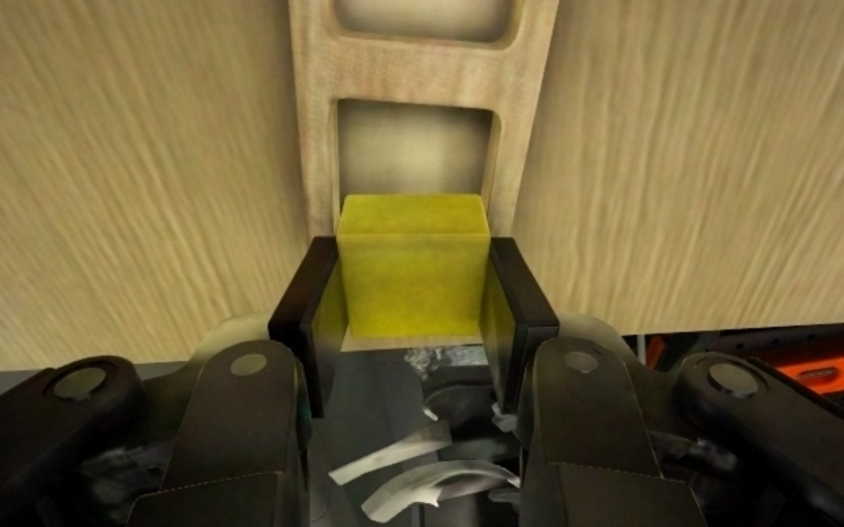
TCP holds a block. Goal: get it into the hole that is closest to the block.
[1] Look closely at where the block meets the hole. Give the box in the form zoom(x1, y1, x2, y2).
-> zoom(210, 0, 670, 460)
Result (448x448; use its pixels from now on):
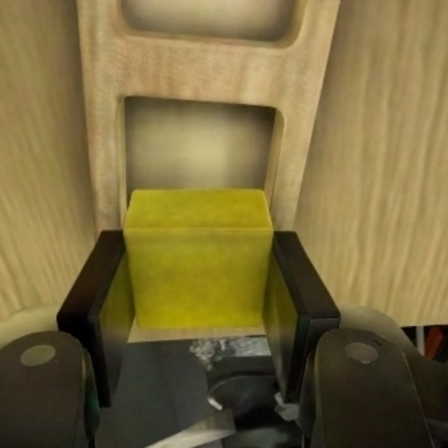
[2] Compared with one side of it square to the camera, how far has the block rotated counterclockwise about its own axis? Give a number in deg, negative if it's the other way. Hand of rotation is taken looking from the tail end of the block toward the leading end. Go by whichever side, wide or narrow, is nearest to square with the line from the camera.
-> -0.2
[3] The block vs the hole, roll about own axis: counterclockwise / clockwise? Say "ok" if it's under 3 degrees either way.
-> Counterclockwise
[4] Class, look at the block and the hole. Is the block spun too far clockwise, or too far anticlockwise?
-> anticlockwise
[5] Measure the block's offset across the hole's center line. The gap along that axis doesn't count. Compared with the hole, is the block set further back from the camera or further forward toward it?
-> Further back
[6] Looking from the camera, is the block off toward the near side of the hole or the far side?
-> Far side
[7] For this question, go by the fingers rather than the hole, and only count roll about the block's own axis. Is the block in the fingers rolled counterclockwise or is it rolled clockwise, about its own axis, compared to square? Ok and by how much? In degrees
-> Counterclockwise, 0.7 degrees
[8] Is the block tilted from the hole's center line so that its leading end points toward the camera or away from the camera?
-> Toward
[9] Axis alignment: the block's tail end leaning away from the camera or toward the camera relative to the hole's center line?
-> Away
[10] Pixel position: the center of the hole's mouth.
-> (197, 179)
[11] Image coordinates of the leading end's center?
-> (198, 239)
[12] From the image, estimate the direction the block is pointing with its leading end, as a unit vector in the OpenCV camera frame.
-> [-0.02, -0.63, 0.78]
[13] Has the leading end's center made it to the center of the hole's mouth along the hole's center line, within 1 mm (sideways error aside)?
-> No
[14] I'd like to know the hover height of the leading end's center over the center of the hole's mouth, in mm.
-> 6.2 mm
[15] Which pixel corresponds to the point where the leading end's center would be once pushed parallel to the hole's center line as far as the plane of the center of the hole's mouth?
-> (198, 227)
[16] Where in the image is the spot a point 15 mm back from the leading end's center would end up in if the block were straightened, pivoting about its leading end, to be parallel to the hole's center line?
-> (198, 273)
